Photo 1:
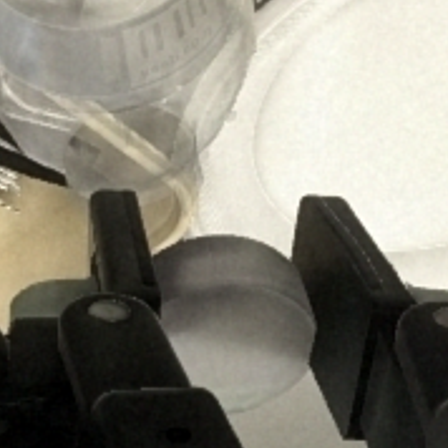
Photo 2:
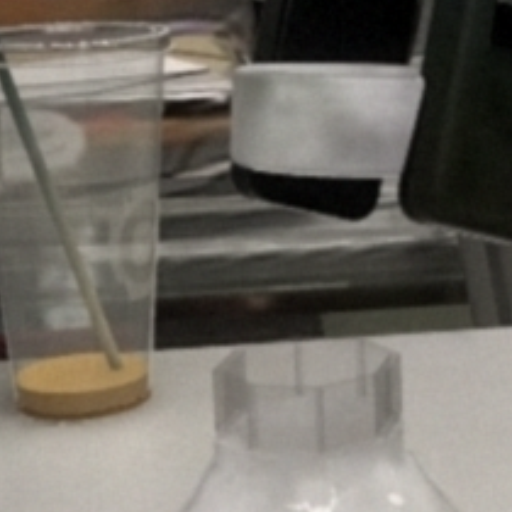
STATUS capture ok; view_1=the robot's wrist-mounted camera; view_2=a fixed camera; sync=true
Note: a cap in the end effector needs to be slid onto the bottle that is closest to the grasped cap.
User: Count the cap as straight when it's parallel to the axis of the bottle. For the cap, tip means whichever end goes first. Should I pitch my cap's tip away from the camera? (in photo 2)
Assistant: Yes.
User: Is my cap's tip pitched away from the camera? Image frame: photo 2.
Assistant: No.
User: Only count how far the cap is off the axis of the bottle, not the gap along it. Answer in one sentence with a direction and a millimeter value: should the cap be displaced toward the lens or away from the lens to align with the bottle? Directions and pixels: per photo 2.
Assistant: It should be displaced 6 mm away from the lens.
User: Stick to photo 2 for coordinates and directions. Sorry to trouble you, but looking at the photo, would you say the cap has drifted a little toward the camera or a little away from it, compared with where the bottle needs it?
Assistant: toward
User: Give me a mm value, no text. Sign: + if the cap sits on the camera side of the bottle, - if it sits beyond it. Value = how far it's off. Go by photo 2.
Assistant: 6
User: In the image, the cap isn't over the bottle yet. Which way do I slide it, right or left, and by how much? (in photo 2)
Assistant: Left, 6 mm
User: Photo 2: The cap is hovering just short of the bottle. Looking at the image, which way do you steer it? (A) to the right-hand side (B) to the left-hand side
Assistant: B
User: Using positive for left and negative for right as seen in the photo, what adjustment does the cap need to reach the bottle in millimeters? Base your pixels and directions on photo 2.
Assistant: +6 mm
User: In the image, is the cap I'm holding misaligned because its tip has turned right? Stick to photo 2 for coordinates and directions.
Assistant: No
